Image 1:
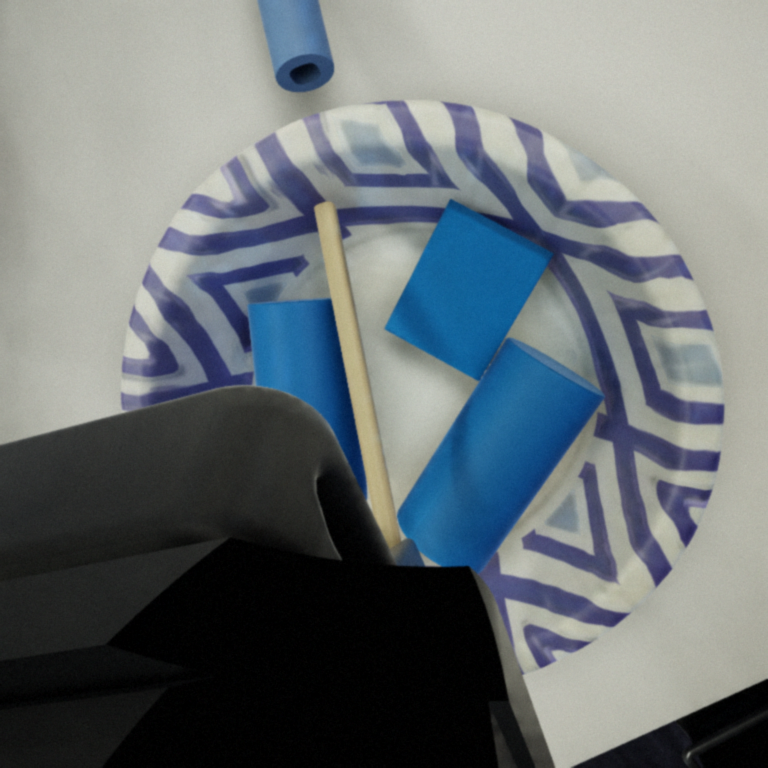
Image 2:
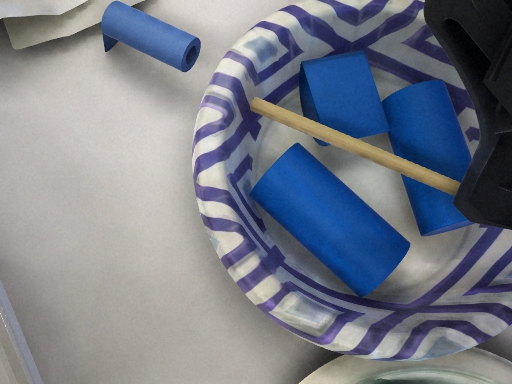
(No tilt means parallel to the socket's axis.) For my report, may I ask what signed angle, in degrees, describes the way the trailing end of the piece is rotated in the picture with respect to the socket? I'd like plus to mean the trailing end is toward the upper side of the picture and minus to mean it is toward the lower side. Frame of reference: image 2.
+3°
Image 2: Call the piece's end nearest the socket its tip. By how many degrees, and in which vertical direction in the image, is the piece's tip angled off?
3° down
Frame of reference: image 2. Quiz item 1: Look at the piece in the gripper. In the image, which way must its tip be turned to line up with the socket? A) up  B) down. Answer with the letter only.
A
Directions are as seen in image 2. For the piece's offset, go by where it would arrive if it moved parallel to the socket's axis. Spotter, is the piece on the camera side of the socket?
No
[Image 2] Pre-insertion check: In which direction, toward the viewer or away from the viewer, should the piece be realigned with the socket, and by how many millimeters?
Toward the viewer, 3.1 mm
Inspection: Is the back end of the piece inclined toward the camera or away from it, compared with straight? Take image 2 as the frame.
The back end is inclined 6° toward the camera.
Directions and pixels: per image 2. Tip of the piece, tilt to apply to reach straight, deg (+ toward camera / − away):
6°
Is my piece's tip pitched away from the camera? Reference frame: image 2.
Yes.
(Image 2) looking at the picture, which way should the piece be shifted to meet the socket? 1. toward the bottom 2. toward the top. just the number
2
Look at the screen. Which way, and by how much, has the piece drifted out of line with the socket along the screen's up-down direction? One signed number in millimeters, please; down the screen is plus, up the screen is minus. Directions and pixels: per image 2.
+6.8 mm
